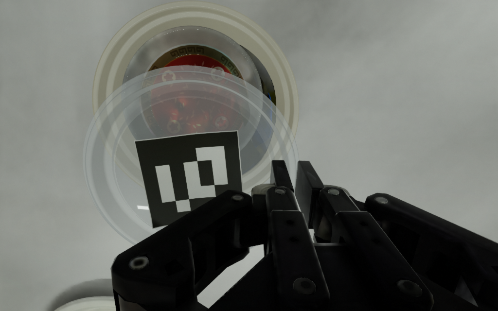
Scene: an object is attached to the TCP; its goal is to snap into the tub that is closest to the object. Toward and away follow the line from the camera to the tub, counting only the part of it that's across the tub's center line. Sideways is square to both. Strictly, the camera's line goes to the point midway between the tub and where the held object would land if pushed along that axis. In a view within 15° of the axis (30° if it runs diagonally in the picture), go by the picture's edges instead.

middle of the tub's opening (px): [197, 114]
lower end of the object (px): [195, 171]
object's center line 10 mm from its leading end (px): [192, 179]
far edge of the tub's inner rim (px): [163, 194]
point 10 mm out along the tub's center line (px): [195, 118]
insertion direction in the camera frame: [-0.04, -0.34, 0.94]
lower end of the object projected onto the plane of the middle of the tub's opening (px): [195, 170]

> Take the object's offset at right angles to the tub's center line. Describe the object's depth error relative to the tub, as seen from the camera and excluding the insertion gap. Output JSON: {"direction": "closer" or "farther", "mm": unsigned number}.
{"direction": "farther", "mm": 31.4}

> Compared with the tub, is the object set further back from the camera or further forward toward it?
Further back
